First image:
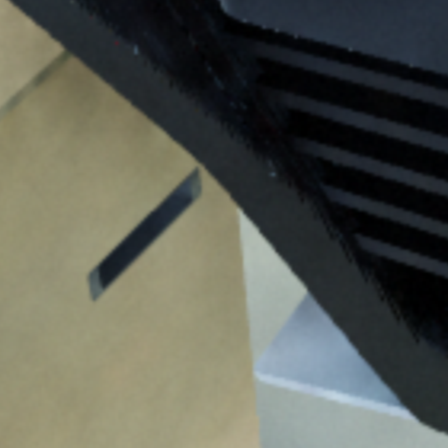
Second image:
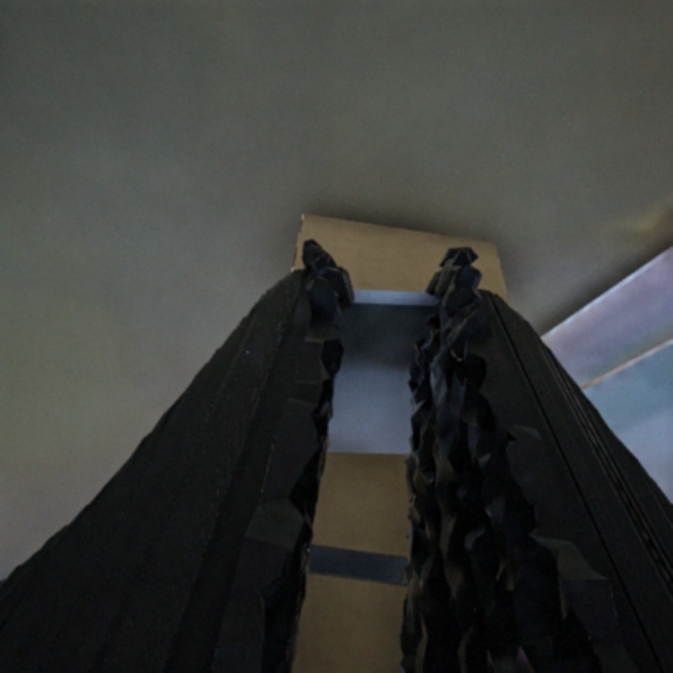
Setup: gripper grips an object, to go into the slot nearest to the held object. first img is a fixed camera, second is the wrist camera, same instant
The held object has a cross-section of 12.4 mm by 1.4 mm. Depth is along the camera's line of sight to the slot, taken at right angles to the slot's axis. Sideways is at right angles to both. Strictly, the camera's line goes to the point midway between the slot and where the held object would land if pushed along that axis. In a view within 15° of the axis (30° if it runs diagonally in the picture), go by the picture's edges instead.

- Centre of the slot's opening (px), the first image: [146, 233]
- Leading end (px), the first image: [286, 328]
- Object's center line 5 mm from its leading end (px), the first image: [328, 338]
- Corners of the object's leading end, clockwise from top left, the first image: [315, 277], [321, 287], [255, 380], [249, 370]
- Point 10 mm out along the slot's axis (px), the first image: [228, 278]
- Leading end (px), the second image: [358, 448]
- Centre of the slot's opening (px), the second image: [351, 564]
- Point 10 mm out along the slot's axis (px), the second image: [364, 514]
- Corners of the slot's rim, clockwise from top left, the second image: [296, 544], [408, 559], [408, 584], [293, 568]
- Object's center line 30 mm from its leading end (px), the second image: [389, 304]
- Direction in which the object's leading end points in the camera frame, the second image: [-0.06, 0.53, 0.85]
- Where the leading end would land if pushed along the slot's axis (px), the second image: [340, 525]
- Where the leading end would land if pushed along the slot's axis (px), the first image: [162, 259]
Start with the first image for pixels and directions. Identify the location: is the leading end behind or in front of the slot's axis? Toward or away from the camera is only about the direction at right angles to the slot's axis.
Behind
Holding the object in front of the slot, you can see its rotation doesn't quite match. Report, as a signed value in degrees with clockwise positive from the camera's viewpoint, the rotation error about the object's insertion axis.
-5 degrees
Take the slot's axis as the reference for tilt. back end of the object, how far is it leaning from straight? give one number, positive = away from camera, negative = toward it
-15°
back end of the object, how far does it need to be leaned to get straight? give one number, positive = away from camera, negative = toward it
+15°
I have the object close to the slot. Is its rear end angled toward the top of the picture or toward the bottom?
Top
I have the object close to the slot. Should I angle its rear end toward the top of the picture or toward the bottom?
Bottom
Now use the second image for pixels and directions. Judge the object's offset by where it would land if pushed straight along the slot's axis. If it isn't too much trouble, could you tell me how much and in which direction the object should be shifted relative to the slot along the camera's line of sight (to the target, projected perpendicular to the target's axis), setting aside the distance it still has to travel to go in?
5.3 mm toward the camera
